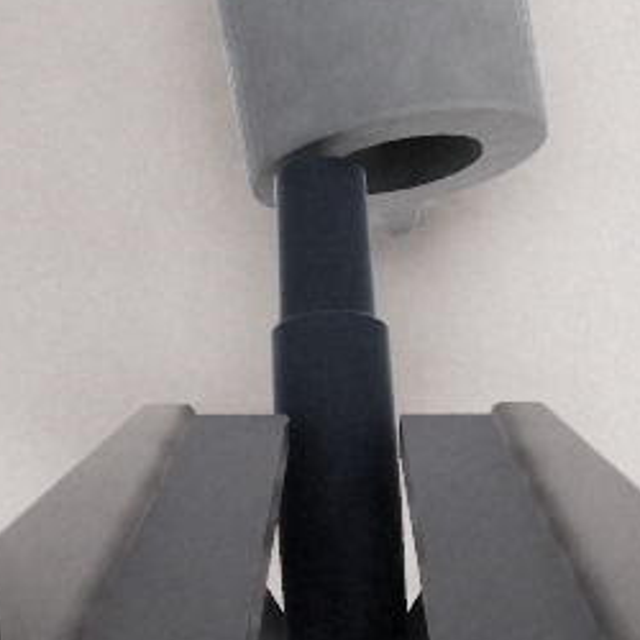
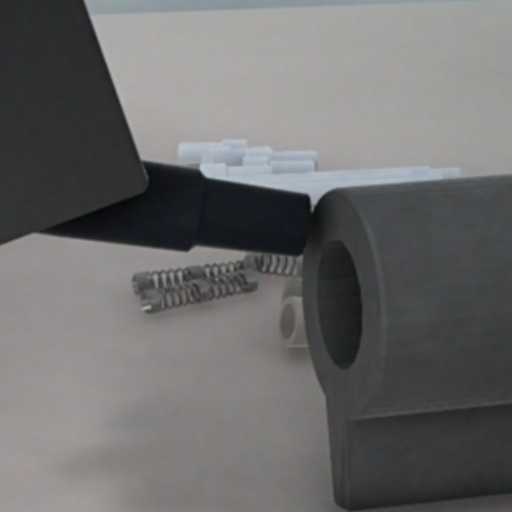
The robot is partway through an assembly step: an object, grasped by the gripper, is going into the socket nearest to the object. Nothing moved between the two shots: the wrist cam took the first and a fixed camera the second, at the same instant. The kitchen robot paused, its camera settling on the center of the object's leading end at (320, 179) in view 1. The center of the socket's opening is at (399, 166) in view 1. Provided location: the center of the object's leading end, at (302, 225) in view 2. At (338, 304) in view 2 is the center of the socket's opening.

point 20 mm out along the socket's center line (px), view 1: (435, 382)
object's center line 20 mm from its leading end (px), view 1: (333, 402)
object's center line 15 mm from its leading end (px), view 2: (184, 209)
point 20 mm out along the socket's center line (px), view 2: (180, 319)
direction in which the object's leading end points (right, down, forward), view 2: [0.99, 0.12, 0.11]
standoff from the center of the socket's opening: 2 mm
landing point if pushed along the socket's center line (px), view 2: (319, 224)
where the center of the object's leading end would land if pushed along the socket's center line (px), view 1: (315, 153)
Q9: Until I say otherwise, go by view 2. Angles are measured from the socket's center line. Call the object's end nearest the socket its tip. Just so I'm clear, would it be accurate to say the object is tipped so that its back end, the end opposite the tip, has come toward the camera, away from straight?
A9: No
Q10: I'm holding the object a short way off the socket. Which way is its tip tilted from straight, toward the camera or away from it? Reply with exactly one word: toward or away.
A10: toward
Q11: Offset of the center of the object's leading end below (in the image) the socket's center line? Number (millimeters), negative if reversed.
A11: -10
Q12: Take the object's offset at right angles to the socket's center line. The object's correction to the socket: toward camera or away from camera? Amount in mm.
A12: Toward camera, 5 mm.
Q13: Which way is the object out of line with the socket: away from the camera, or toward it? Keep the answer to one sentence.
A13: It is out of line away from the camera.
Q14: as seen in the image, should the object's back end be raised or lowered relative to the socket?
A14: it should be lowered.
